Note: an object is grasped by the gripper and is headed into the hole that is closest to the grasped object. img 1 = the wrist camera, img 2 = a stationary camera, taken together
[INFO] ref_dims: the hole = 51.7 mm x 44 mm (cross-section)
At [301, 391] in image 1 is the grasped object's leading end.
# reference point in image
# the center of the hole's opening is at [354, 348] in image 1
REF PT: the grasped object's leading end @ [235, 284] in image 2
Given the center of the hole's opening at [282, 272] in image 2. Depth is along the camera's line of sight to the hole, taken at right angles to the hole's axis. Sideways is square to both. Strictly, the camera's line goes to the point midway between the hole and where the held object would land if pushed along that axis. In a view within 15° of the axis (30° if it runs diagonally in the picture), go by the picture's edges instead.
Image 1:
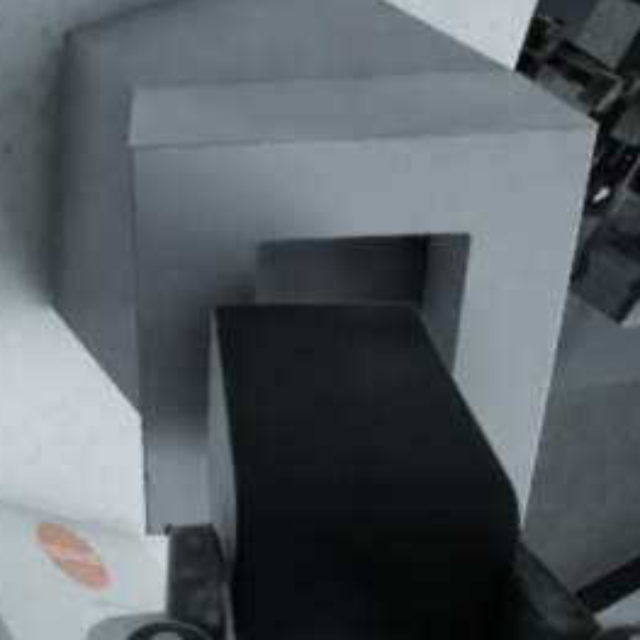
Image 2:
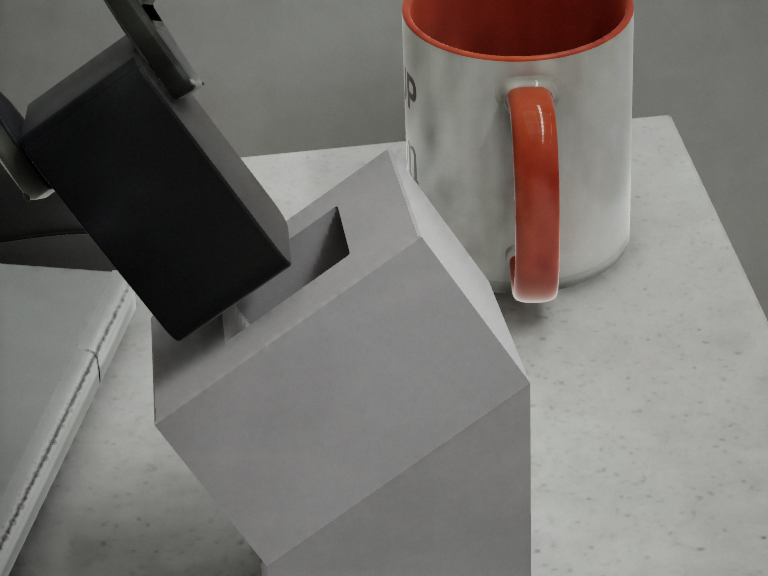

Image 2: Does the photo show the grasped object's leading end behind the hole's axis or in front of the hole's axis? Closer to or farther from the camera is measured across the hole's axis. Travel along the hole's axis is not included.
In front

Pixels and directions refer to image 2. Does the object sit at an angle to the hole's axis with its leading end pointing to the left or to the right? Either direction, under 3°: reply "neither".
neither

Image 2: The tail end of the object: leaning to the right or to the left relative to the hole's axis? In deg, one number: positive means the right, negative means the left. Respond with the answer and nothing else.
0

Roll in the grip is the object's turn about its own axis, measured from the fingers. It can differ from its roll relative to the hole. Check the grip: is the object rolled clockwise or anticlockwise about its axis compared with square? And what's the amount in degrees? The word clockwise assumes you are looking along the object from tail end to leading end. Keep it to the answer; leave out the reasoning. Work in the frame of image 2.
0°

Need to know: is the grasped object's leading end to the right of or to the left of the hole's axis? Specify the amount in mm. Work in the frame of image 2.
Left, 13.1 mm
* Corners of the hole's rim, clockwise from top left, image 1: [255, 240], [472, 231], [443, 445], [252, 449]
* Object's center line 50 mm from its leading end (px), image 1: [336, 531]
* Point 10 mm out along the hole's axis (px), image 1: [362, 369]
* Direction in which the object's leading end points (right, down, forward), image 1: [0.05, -0.50, 0.86]
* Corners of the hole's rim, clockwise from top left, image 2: [219, 289], [337, 205], [350, 254], [225, 342]
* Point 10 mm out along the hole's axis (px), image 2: [262, 245]
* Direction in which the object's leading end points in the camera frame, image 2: [0.58, 0.76, 0.29]
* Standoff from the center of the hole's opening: 7.0 mm
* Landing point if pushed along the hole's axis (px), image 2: [249, 302]
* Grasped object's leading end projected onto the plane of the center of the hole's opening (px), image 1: [297, 376]
